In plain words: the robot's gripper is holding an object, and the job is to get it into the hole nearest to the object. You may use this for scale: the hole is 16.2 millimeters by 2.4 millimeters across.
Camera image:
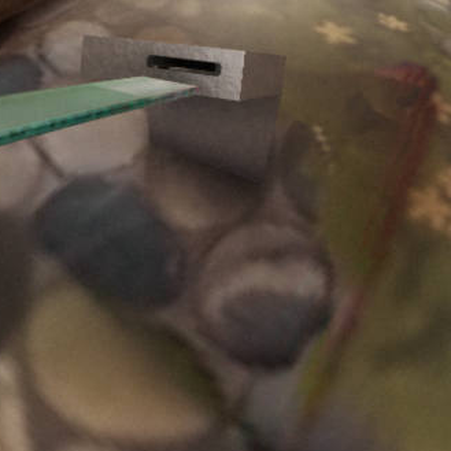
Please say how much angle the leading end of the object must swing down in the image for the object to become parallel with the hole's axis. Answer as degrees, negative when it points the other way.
3
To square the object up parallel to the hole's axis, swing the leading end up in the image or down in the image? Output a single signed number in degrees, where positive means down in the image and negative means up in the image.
3
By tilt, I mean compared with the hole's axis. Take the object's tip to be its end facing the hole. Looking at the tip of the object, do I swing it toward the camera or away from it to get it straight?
Away
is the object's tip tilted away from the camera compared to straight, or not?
no
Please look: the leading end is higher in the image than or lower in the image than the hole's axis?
lower
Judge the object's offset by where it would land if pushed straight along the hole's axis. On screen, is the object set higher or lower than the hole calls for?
lower
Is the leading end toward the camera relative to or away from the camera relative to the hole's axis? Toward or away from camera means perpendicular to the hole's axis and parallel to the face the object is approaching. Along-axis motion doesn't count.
away
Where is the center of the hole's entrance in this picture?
(182, 65)
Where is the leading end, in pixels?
(169, 84)
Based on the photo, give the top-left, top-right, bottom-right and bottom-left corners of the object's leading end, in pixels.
(142, 75), (200, 86), (199, 94), (141, 83)
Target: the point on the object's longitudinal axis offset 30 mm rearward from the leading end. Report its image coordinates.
(59, 103)
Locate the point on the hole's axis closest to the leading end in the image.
(174, 64)
